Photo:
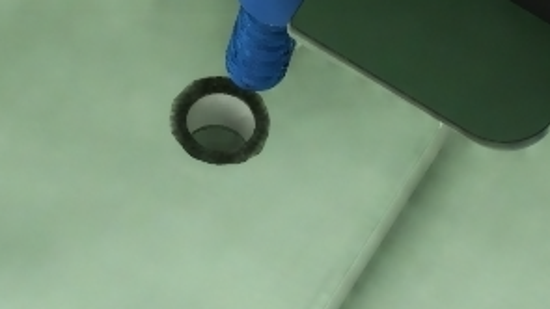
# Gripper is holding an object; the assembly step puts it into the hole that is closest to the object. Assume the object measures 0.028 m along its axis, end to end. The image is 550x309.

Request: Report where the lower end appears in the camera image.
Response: x=255, y=63
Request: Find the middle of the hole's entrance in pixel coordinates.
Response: x=220, y=120
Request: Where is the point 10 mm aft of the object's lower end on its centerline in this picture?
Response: x=268, y=24
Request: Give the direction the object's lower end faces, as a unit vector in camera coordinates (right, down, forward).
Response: [-0.14, 0.42, 0.90]
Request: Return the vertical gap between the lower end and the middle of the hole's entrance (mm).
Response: 7.8
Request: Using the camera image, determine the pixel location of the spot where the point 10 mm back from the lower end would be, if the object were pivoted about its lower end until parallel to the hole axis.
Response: x=262, y=23
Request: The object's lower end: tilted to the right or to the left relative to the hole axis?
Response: left
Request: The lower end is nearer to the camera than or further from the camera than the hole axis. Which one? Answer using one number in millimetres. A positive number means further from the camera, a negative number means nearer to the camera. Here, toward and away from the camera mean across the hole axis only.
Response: 4.4
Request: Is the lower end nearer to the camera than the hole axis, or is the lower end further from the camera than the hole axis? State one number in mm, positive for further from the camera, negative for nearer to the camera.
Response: 4.4
